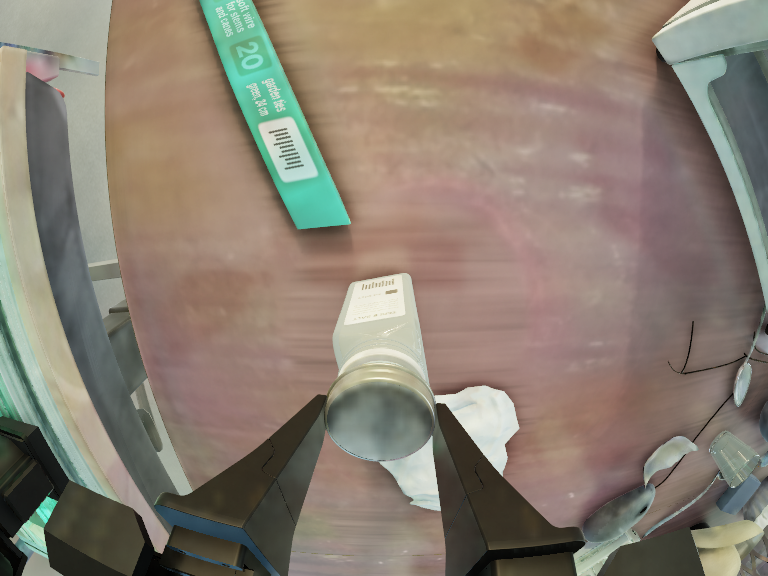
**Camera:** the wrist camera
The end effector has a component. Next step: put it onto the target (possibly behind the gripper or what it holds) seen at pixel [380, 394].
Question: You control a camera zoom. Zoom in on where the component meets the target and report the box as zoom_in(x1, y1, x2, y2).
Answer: zoom_in(300, 300, 460, 460)
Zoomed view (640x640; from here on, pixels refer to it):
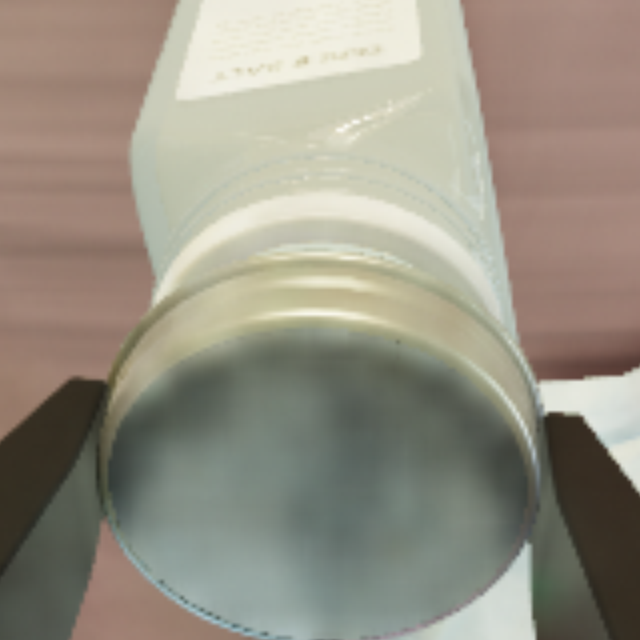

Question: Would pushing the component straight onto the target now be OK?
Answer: Yes. It's lined up and straight, so slide it straight on.
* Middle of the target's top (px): (323, 376)
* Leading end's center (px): (322, 431)
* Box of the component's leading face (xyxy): [104, 244, 543, 588]
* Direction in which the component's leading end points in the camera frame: [0.04, -0.33, 0.94]

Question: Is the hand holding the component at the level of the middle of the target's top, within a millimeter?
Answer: No
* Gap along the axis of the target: 10.0 mm
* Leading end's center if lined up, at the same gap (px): (321, 431)
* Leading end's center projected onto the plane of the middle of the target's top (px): (324, 376)
